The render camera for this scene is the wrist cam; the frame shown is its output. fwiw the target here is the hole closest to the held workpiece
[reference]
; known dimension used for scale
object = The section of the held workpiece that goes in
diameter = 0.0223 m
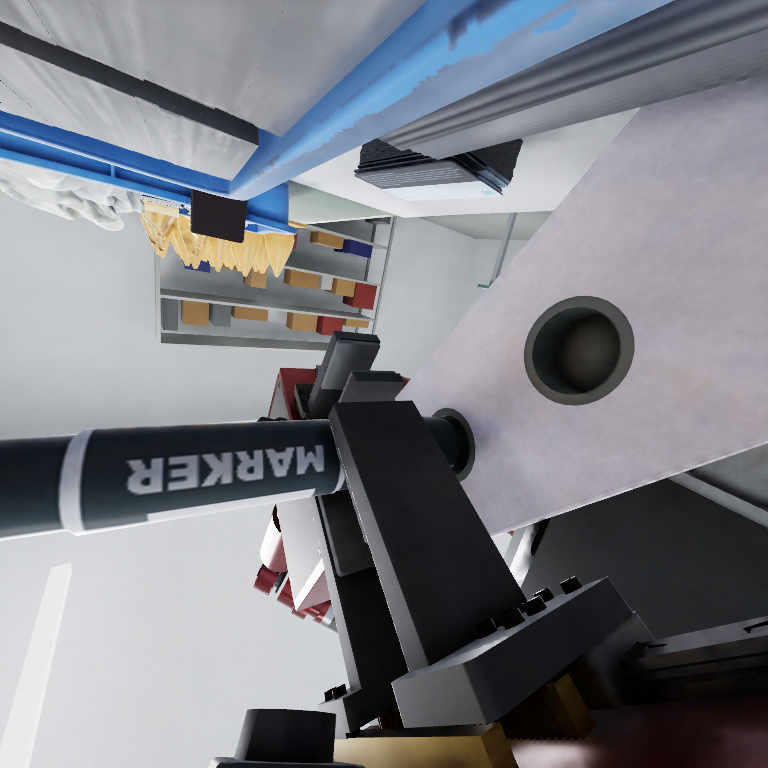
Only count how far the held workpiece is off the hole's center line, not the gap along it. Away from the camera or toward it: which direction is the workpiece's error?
Away from the camera.
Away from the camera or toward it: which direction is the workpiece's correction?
Toward the camera.
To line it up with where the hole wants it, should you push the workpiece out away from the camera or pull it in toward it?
Pull in
